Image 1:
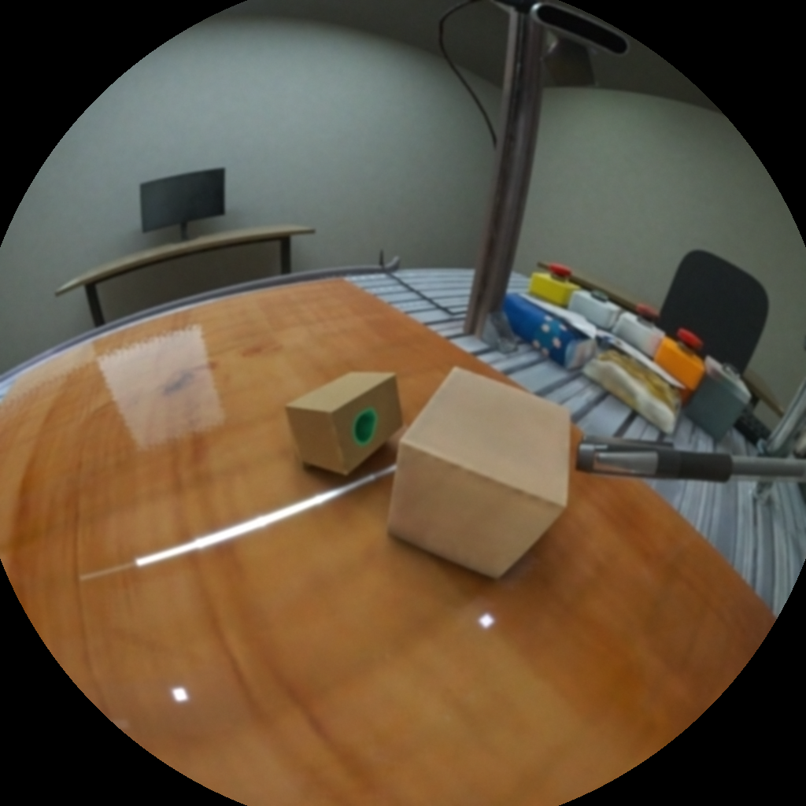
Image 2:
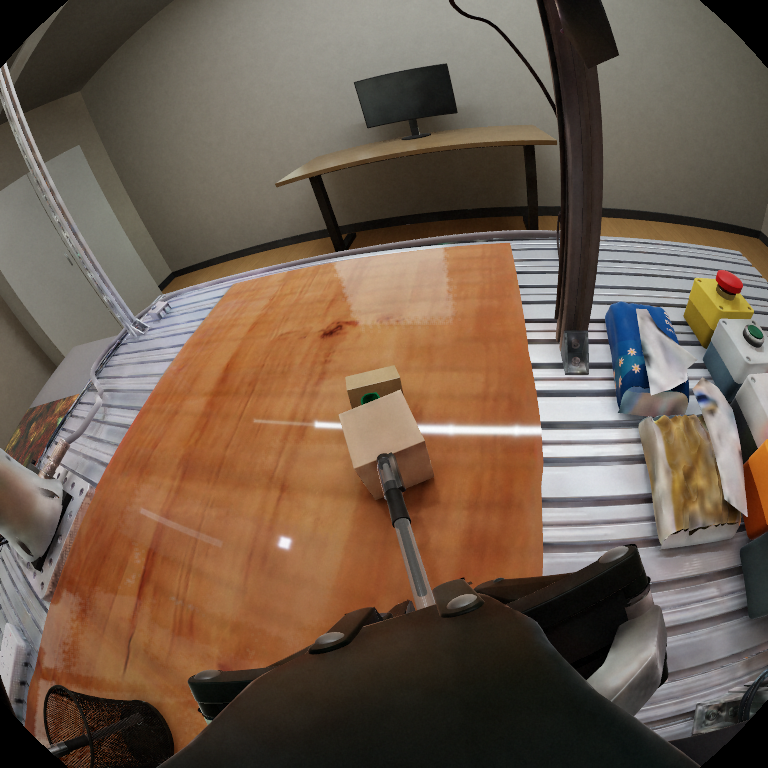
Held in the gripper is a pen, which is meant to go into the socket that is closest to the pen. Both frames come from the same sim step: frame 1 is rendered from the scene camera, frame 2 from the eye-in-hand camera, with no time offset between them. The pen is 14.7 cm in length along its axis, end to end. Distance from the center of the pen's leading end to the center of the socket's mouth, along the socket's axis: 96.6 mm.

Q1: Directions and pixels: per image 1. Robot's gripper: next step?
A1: It's lined up and straight, so slide it straight in.
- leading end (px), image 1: [577, 453]
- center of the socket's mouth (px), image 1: [365, 425]
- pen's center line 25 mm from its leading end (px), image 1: [638, 459]
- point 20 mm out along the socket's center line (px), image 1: [400, 431]
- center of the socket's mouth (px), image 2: [370, 400]
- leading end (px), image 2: [384, 457]
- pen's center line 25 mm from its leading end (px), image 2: [391, 479]
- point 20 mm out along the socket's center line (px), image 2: [372, 409]
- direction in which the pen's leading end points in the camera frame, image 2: [-0.16, -0.41, 0.90]
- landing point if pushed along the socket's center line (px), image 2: [370, 400]
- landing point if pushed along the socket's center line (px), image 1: [365, 425]
